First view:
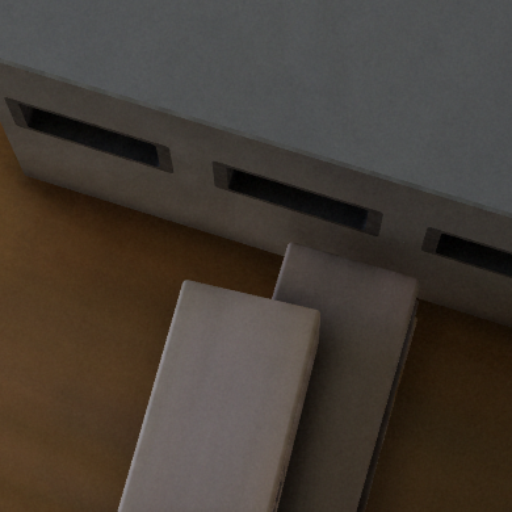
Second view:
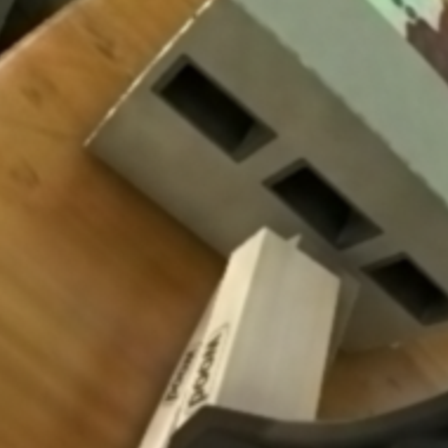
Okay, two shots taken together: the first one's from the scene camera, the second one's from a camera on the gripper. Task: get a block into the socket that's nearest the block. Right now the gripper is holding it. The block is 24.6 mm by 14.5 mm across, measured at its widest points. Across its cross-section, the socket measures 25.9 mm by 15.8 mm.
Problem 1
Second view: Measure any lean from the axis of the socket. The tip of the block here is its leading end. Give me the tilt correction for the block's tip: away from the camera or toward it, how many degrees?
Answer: Toward the camera, 9.1°
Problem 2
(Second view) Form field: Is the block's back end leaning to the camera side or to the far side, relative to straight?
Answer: The back end leans 9.1° to the camera side.
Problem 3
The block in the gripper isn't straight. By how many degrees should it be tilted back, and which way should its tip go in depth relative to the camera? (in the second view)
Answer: 9.1°, tip toward the camera
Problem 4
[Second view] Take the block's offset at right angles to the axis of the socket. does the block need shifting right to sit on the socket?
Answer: yes
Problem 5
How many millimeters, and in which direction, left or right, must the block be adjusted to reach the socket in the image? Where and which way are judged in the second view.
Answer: 2 mm, right
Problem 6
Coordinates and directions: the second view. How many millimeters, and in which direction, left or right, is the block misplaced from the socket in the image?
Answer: 2 mm, left
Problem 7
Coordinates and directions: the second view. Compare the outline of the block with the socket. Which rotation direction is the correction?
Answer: Clockwise
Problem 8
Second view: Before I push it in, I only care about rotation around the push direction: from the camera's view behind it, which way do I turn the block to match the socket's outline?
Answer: Clockwise
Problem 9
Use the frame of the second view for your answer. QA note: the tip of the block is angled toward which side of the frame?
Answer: Left
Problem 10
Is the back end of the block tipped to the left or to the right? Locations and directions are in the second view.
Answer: right
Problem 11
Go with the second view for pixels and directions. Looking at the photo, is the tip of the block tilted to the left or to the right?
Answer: To the left.
